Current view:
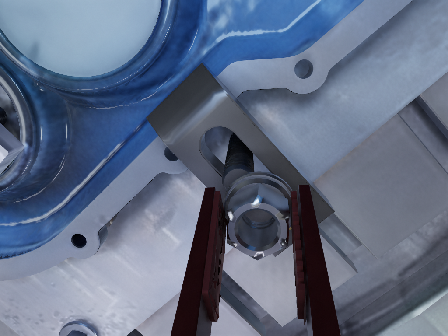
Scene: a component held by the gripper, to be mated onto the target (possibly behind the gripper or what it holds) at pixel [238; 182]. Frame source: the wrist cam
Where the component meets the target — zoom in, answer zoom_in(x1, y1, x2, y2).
zoom_in(200, 150, 320, 270)
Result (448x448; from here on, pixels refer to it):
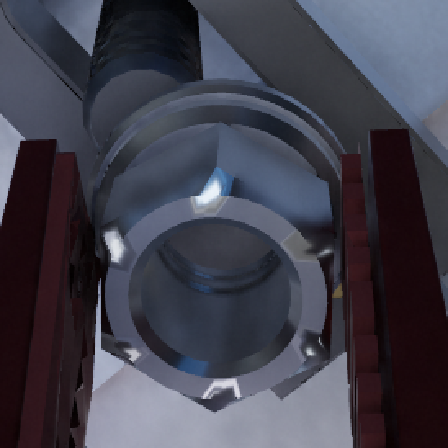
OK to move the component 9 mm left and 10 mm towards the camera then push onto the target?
No. Swing the component's tail end 4 degrees right, pivoting on its leading end. Then make that move, and slide it straight on.
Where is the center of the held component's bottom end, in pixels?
[221, 209]
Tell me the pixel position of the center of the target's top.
[143, 120]
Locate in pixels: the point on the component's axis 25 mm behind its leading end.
[214, 299]
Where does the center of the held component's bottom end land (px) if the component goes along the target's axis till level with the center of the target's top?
[221, 200]
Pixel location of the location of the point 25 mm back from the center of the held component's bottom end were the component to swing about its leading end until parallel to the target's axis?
[230, 305]
